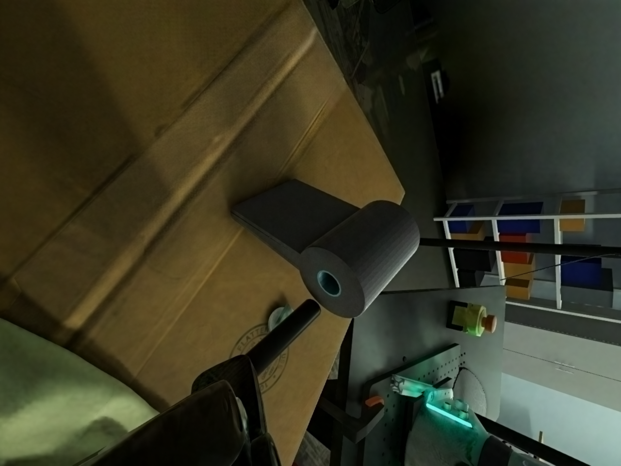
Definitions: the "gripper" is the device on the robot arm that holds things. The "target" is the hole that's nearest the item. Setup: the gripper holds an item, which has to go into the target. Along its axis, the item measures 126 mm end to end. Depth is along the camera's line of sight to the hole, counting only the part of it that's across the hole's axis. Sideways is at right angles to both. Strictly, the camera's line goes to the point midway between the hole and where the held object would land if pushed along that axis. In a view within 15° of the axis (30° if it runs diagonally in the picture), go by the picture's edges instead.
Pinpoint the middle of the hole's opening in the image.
[328, 283]
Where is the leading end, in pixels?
[314, 305]
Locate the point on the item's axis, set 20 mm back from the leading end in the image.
[288, 330]
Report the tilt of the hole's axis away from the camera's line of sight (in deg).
56
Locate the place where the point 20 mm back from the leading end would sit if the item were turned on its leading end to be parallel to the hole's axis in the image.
[287, 330]
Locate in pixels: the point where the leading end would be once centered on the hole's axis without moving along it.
[327, 284]
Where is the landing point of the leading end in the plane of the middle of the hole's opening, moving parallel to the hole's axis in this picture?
[316, 304]
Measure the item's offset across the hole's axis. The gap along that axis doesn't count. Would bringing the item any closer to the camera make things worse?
No
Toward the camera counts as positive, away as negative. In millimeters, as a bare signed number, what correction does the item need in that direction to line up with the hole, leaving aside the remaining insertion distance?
22.5
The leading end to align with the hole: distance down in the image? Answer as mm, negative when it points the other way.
-3.2
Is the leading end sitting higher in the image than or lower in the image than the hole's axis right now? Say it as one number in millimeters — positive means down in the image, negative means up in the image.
3.2
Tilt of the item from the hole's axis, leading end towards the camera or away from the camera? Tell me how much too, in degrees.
3 degrees away
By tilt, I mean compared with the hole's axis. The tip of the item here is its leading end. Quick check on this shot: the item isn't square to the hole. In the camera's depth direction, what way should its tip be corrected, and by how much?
Toward the camera, 3°
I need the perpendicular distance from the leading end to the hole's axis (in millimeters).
22.7
